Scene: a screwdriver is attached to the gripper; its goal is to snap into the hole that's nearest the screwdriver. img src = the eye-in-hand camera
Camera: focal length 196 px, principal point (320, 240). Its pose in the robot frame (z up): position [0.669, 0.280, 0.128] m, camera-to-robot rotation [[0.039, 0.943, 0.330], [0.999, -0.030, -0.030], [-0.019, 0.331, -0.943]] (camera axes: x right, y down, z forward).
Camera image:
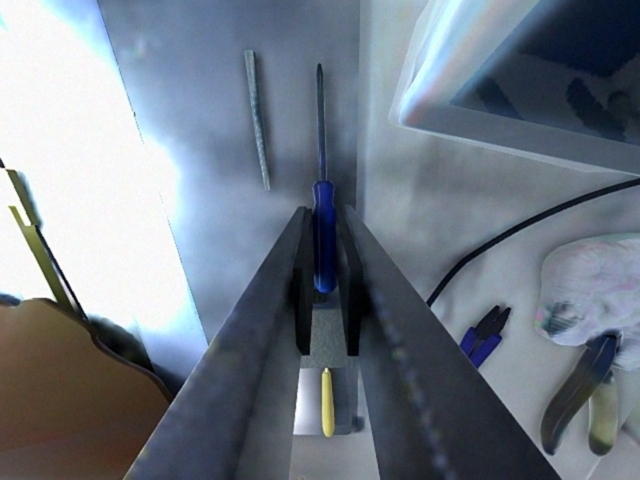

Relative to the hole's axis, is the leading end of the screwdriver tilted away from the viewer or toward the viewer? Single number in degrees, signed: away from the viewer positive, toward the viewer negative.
-10

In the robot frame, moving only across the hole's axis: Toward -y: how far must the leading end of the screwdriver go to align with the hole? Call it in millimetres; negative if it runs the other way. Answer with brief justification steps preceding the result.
Move to the right ≈ -4.4 mm, along [0.00, 1.00, -0.03]
Move away from the viewer ≈ 0.2 mm, along [0.00, -0.03, -1.00]
y: -4.4 × 1.0 + 0.2 × -0.03 = -4.4 mm
=> 4.4

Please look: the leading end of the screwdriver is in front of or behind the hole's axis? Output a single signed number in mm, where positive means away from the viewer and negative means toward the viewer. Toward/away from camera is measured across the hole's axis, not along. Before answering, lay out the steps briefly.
Leading end at (326, 289), hole at (318, 295)
Gap along the axis ≈ 3.5 mm
Pushed straight in, it lands at (327, 295)
Its miss has a component of 0.3 px toward the viewer
Scale that way ≈ 1.23 px/mm
Offset = 0.3 / 1.23 = 0.2 mm
=> -0.2

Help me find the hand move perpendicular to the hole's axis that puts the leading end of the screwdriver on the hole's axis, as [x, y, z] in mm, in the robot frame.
[0.0, -4.4, -0.1]

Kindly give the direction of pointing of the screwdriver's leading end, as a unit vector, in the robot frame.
[0.98, 0.00, 0.17]

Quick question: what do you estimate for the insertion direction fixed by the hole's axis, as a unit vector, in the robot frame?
[1.00, 0.00, 0.00]

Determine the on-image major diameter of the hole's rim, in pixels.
26 px

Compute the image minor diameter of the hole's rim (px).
15 px

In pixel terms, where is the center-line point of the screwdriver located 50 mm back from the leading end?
(323, 181)

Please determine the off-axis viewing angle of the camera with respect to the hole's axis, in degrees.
55°

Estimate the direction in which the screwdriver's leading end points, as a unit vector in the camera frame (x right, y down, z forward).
[0.04, 0.99, 0.16]

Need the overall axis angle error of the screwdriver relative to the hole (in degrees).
10°
